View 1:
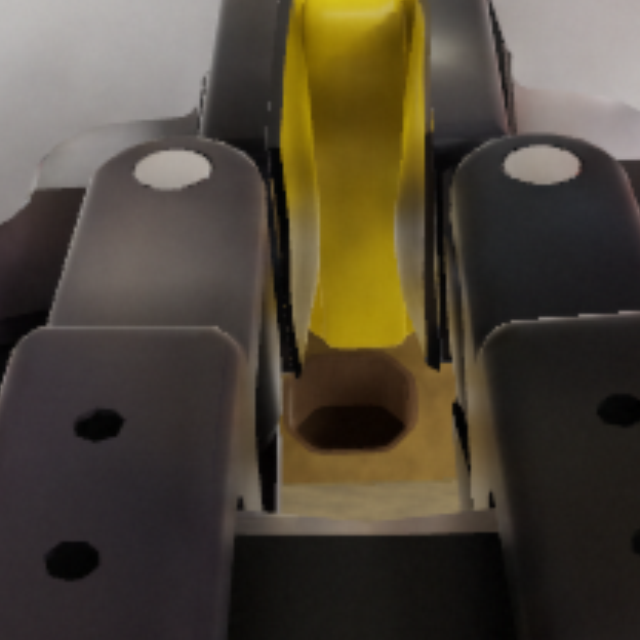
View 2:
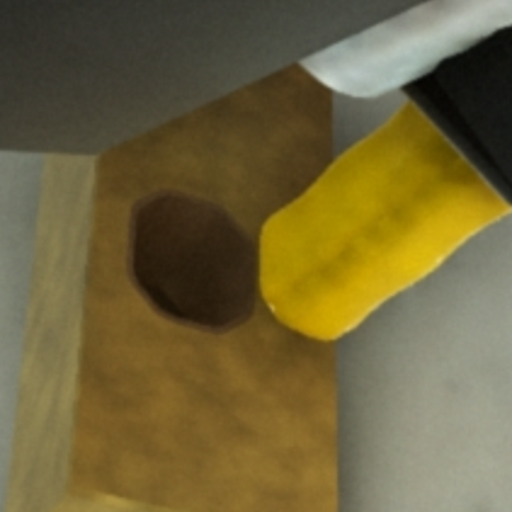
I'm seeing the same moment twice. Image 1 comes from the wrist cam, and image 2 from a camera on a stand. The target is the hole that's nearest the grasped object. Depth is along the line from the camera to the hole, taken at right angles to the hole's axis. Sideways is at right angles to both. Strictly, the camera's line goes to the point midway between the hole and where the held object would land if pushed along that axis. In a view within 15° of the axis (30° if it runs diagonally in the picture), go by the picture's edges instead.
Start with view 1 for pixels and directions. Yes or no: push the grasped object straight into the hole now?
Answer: No. Tilt the grasped object's back end 9° nearer to the camera, pivoting on its leading end. Shift the grasped object 1.8 mm to the left and 9.1 mm nearer to the camera. Then push it straight in.

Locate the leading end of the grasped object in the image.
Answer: (364, 319)

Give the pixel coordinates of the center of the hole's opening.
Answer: (349, 402)

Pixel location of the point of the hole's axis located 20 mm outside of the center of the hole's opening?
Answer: (347, 325)

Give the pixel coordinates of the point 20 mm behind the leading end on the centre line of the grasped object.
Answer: (359, 208)

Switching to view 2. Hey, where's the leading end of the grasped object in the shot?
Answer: (294, 287)

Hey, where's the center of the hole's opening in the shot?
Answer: (192, 260)

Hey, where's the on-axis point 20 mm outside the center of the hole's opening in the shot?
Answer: (291, 134)

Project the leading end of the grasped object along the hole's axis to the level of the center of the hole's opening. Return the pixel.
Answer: (279, 304)

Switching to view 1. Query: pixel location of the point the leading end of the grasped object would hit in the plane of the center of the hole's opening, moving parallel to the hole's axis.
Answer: (364, 331)

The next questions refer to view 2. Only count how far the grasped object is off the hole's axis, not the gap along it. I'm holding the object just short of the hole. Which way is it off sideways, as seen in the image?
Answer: Right.

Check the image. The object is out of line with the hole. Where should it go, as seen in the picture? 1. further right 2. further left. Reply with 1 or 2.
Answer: 2
